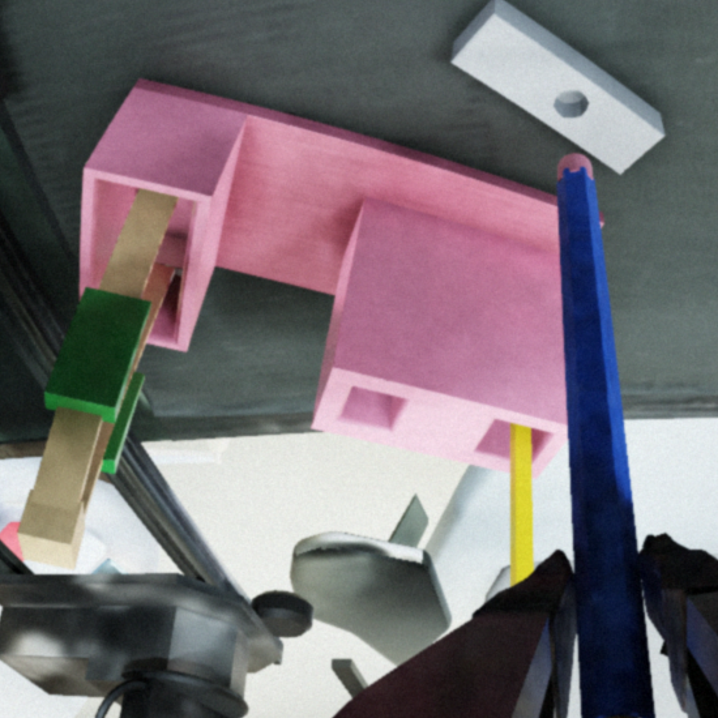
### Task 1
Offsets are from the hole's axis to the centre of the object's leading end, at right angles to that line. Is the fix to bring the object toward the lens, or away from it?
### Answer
Toward the lens, 2.6 mm.

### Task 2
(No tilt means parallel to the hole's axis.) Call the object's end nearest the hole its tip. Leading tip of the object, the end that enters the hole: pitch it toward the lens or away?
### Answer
Toward the lens

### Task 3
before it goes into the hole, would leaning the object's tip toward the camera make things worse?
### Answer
no
